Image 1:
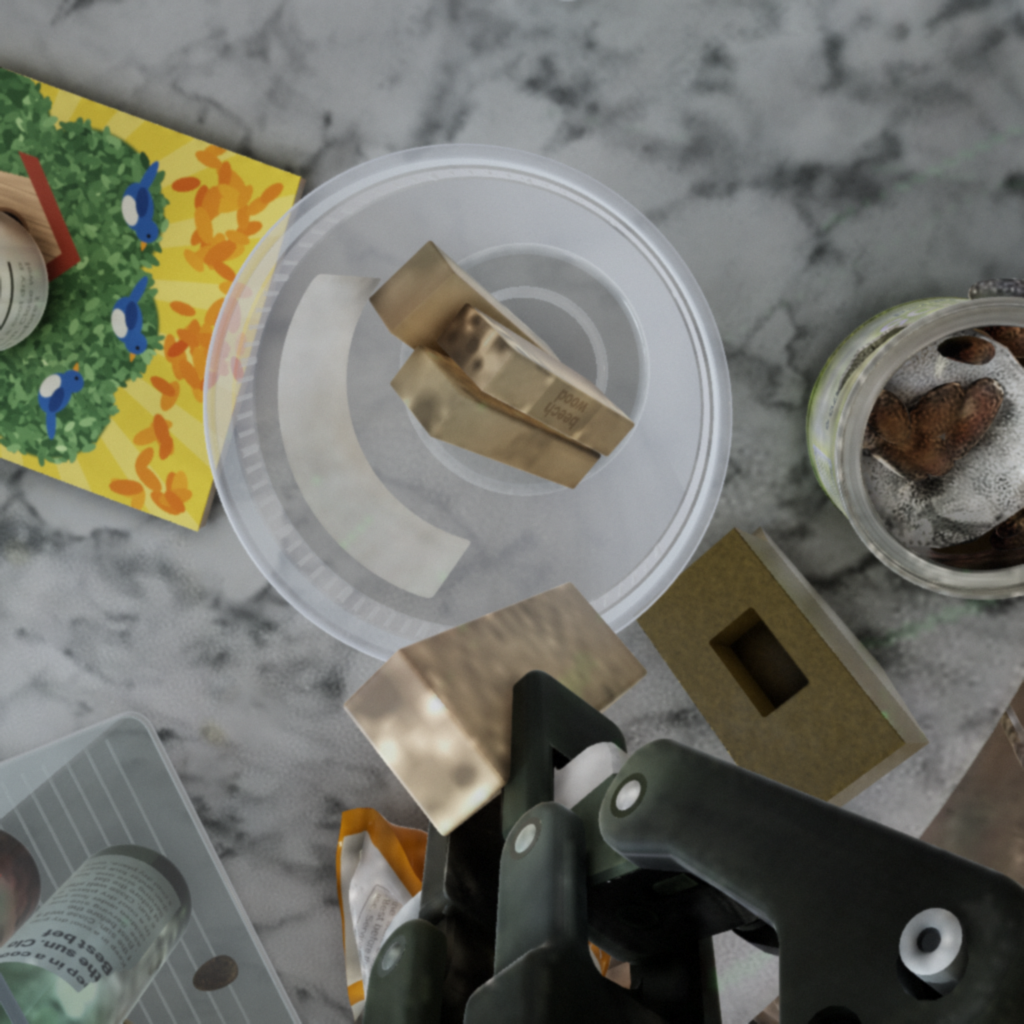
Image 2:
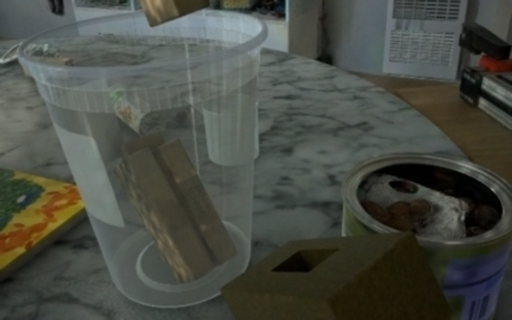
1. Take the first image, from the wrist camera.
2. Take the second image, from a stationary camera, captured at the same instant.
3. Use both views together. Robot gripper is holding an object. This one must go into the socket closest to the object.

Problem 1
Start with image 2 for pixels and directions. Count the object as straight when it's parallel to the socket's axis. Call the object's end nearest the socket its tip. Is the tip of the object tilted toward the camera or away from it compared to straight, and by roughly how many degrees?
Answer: Away from the camera, 16°

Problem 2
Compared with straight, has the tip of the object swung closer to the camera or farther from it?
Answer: farther

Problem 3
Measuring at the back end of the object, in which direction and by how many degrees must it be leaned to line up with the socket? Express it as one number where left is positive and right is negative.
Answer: +6°

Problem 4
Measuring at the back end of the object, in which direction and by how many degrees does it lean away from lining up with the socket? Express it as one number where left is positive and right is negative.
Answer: -6°

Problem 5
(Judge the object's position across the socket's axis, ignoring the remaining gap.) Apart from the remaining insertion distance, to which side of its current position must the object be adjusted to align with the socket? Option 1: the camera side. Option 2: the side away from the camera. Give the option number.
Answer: 2
